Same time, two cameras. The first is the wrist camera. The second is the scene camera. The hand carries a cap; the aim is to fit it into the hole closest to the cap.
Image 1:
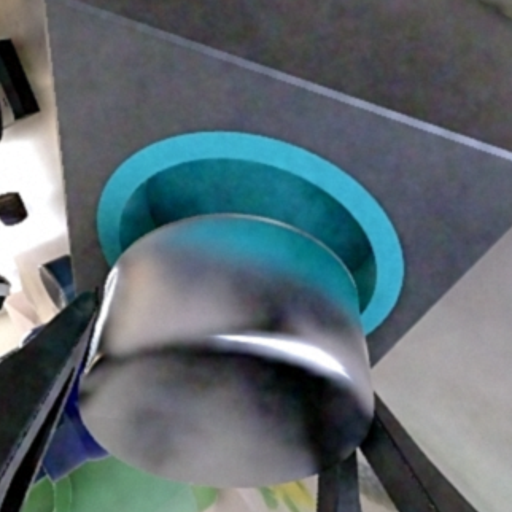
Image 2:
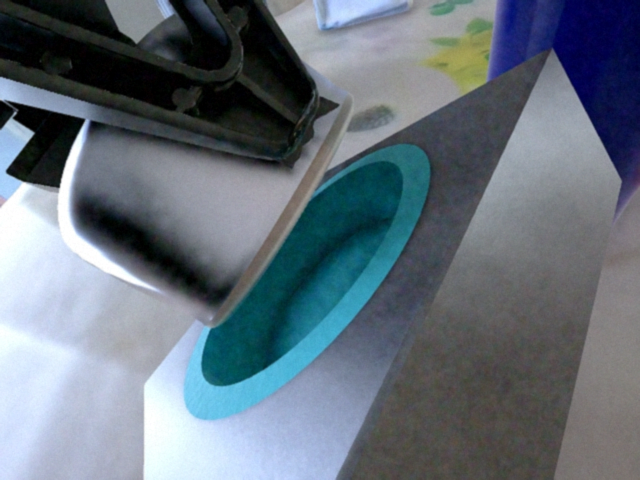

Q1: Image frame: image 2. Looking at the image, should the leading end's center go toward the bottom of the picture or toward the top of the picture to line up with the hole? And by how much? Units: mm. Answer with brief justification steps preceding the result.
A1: Leading end at [283, 213], hole at [292, 256]
Gap along the axis ≈ 9.5 mm
Pushed straight in, it lands at [306, 235]
Its miss has a component of 25.1 px toward the top of the picture
Scale that way ≈ 3.5 px/mm
Offset = 25.1 / 3.5 = 7.2 mm
Final answer: 7.2 mm down

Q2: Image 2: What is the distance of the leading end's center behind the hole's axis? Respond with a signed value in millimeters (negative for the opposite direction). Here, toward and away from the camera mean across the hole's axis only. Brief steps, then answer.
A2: Image 2: leading end at [283, 213], hole at [292, 256]
Image 1: leading end at [231, 314], hole at [242, 272]
Let g be the gap along the axis, d the offset away from image 2's camera, and s the offset downward in image 2
s ≈ -7.2 mm
In image 2 it looks 10.1 mm out along the axis: 0.95 g + 0.3 d + 0.01 s = 10.1
In image 1 it looks 0.6 mm across the axis (right is positive): 0.93 d + 0.38 s = 0.6
Solving: g = 9.6 mm, d = 3.6 mm
Final answer: 3.6

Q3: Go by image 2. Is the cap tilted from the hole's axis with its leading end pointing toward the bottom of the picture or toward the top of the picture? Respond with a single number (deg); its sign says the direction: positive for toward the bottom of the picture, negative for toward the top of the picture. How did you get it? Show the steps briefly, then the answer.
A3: Leading end at [283, 213]
30 mm back along its center line: [183, 152]
If it were straight, that would be at [195, 132]
The difference has a component of 23.2 px toward the bottom of the picture
At about 3.93 px/mm, that's 23.2 / 3.93 = 5.9 mm
Its back end leans asin(5.9 / 30) = 11° that way, so its leading end points toward the top of the picture
Final answer: -11

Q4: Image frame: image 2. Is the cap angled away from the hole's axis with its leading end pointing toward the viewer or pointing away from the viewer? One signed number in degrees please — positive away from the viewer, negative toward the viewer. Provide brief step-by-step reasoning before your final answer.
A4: If it were straight, the cap would be seen about 79° from end-on
It's seen about 85° from end-on
Its back end leans 85 - 79 = 6° away from the viewer, so its leading end points toward the viewer
Final answer: -6
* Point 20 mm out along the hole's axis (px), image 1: [225, 327]
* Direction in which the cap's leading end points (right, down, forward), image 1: [0.03, -0.70, 0.71]
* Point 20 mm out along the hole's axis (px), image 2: [237, 207]
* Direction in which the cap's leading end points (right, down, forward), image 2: [0.83, 0.50, 0.23]
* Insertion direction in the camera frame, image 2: [0.69, 0.65, 0.33]
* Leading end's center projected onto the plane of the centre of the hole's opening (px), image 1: [239, 289]

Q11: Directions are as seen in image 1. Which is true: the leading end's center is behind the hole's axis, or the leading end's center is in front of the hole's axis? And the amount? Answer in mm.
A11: 8.0 mm behind

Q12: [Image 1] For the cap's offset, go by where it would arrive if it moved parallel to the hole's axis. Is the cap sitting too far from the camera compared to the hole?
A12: Yes
